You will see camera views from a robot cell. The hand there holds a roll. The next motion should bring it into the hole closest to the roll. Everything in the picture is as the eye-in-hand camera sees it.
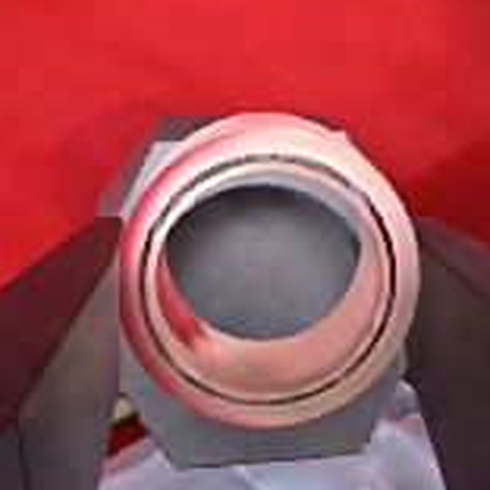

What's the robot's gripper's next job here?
Swing the roll's rear end 4° right and 13° up in the image, pivoting on its leading end. Move the roll 0.0015 m right and 0.0093 m down in the image. Then push it straight in.
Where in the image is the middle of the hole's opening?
(261, 301)
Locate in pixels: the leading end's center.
(263, 246)
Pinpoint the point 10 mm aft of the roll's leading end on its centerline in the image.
(267, 266)
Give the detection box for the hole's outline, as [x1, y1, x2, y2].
[143, 182, 375, 418]
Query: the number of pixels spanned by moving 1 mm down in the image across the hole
6.3
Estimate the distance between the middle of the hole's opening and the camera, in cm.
13.6 cm
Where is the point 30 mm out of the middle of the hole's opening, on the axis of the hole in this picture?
(285, 323)
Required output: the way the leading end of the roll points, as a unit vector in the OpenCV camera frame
[0.04, -0.16, 0.99]
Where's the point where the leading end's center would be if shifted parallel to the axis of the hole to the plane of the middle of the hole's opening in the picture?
(251, 243)
